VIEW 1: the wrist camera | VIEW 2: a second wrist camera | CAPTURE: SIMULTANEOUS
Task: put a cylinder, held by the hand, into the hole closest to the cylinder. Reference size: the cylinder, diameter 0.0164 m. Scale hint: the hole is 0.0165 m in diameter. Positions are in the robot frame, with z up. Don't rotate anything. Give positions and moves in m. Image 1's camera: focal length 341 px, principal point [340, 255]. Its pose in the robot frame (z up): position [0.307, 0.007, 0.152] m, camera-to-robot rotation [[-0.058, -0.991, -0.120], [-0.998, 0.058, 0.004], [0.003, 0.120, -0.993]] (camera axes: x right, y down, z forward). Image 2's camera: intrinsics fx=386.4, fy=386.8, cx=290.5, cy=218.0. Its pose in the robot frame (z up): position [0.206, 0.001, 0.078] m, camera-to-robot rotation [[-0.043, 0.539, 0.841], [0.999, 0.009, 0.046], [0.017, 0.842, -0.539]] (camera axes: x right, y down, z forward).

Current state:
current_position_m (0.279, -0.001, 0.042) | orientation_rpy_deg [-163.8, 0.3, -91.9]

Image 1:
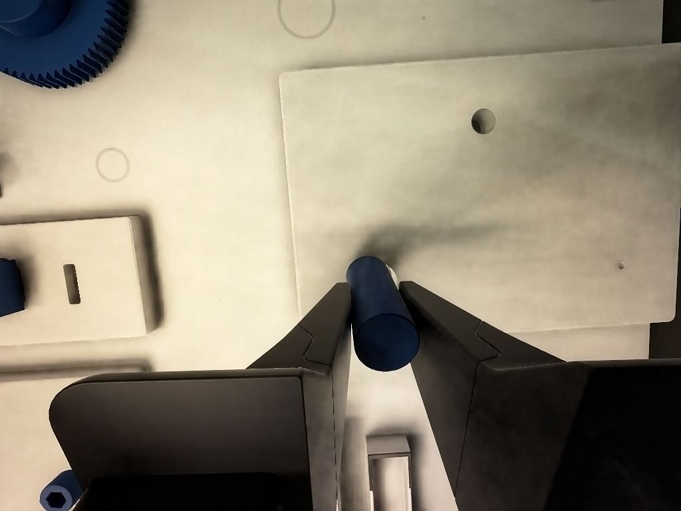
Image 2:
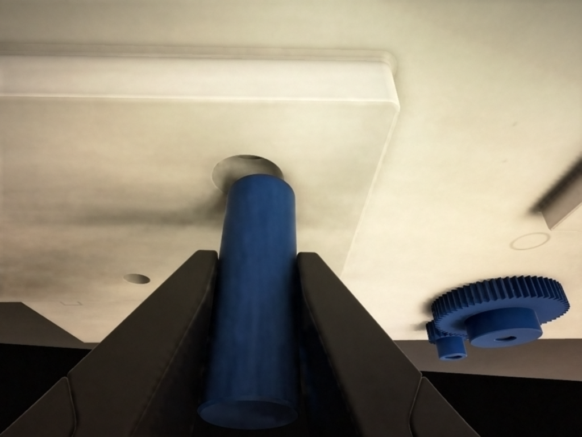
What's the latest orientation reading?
[-163.8, 0.3, -91.9]
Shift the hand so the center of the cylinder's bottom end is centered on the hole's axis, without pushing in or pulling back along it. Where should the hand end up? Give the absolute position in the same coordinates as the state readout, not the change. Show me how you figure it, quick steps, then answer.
Now at (0.279, -0.001, 0.042)
Move by (-0.004, -0.003, 0.000)
x: 0.279 - 0.004 = 0.275
y: -0.001 - 0.003 = -0.004
z: 0.042 + 0.000 = 0.042
Answer: (0.275, -0.004, 0.042)
